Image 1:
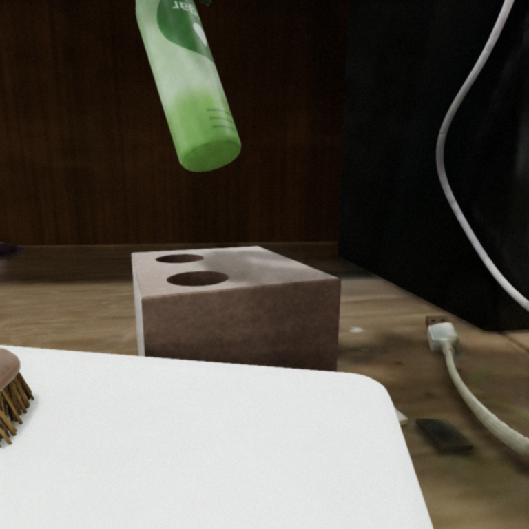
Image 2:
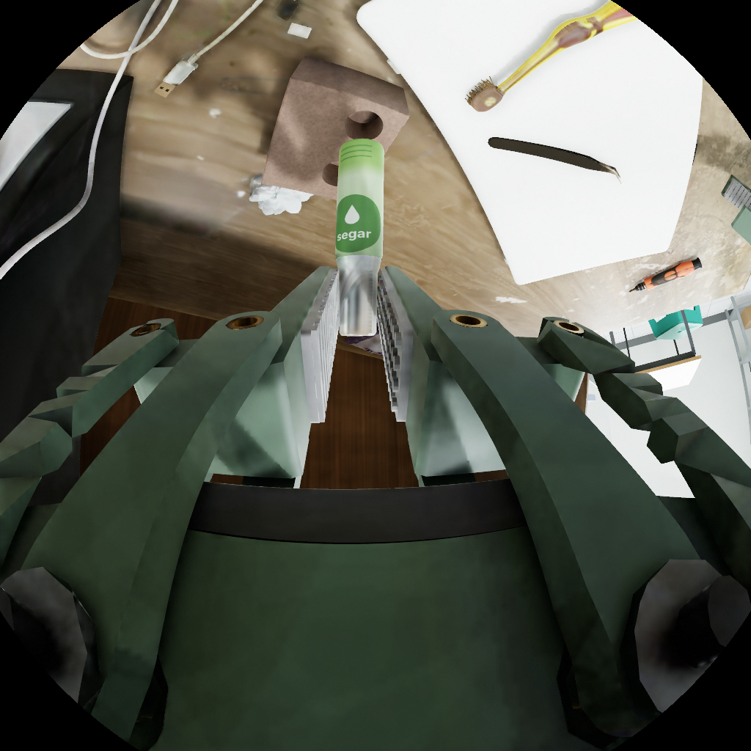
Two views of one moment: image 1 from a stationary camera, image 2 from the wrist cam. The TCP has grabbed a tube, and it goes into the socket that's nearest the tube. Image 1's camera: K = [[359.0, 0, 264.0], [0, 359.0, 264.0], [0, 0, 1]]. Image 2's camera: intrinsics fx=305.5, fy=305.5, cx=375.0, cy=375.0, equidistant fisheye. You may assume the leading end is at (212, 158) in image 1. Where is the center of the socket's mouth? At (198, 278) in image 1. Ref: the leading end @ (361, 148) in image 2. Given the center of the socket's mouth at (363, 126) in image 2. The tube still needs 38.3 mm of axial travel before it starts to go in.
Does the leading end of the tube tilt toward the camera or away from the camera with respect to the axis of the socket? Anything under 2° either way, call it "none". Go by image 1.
toward

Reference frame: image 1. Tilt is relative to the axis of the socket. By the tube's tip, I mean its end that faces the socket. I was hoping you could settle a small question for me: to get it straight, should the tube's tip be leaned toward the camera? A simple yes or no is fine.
No

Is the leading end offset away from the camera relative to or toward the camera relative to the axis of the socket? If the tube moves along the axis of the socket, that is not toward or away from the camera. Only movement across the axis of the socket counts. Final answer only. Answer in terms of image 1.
toward

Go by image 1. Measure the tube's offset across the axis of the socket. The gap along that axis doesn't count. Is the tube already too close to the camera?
Yes

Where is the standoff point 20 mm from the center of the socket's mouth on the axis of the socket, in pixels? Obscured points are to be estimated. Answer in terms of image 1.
(196, 218)

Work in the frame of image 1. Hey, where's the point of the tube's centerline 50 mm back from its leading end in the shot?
(166, 15)

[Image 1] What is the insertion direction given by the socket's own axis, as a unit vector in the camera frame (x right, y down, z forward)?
[-0.01, 0.98, 0.20]

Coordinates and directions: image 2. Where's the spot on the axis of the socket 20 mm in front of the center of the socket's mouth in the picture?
(362, 143)

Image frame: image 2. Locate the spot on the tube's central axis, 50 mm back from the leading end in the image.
(361, 252)

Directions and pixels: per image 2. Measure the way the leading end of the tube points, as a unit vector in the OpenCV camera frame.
[0.00, -0.98, -0.19]

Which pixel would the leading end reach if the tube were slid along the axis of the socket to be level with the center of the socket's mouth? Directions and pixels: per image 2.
(363, 113)

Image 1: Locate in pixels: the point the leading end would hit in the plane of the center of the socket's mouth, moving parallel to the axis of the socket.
(215, 282)
